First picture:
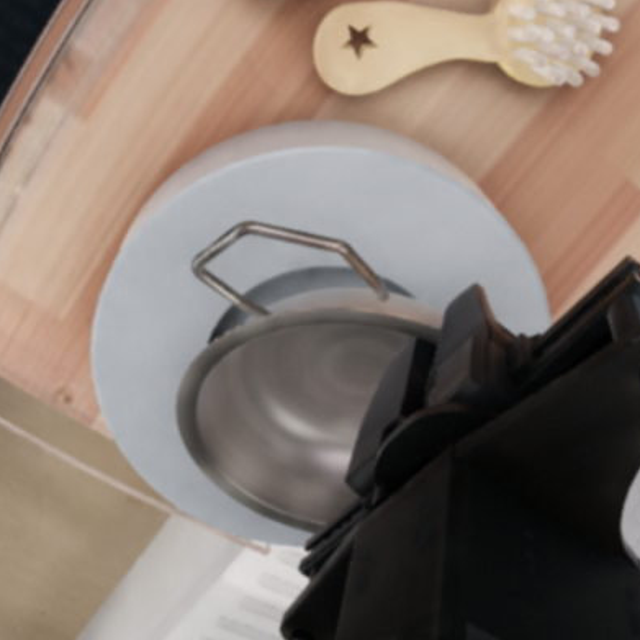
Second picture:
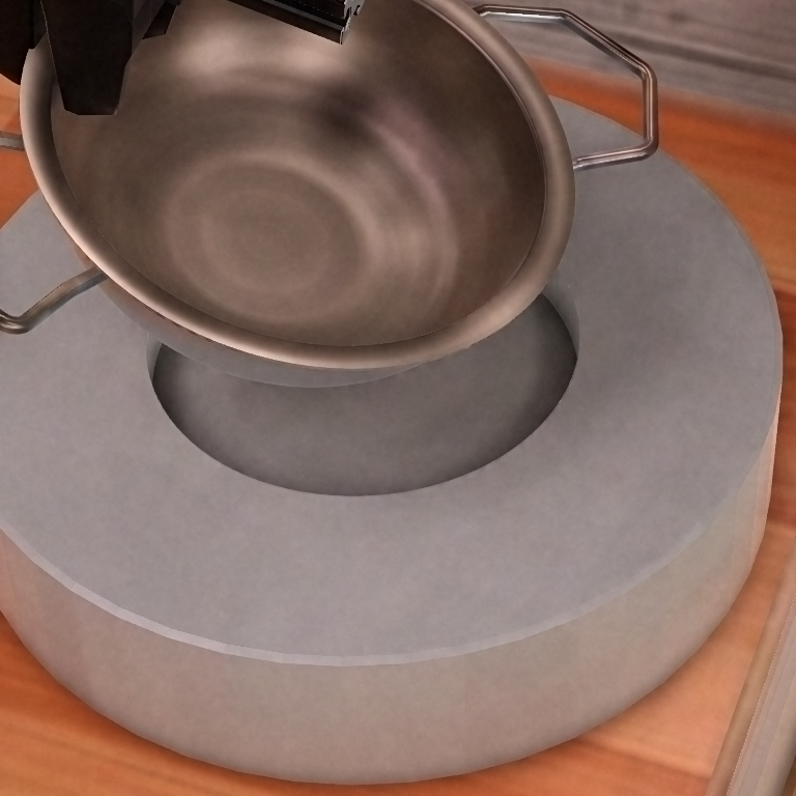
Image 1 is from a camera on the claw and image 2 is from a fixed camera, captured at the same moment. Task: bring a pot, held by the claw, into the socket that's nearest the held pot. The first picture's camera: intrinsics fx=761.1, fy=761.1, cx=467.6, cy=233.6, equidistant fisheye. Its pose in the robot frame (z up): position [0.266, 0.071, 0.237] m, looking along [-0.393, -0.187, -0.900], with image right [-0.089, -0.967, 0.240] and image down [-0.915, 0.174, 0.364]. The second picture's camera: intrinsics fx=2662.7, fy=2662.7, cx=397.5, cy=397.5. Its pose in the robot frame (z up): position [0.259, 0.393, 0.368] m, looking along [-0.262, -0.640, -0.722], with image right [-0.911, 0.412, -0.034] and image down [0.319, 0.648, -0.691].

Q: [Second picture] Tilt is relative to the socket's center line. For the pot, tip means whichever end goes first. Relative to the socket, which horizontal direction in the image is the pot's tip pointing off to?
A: Left

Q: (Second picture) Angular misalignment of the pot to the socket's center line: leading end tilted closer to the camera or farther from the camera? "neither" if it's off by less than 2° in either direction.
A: farther

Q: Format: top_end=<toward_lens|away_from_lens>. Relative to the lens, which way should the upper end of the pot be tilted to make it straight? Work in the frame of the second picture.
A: top_end=away_from_lens

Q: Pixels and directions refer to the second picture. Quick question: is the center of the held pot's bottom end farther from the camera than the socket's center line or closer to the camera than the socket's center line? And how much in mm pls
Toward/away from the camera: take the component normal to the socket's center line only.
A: farther, 6.8 mm
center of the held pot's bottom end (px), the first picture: x=363, y=366
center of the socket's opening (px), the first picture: x=326, y=378
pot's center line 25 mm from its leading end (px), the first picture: x=355, y=433
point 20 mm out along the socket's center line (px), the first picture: x=331, y=415
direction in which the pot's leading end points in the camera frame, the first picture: [-0.02, -0.58, 0.81]
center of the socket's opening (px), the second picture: x=362, y=333
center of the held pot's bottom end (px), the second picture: x=265, y=243
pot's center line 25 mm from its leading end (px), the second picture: x=298, y=152
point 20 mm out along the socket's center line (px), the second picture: x=357, y=251
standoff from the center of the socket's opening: 17.1 mm
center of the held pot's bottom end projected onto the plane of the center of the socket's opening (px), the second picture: x=271, y=313
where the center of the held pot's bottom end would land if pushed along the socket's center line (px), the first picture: x=356, y=337

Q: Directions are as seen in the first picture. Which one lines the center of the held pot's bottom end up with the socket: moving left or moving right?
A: left

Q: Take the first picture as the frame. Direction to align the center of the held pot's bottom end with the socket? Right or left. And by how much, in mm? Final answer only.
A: left, 11.7 mm

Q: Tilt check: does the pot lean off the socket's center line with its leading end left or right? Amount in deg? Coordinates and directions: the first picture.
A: right, 14°
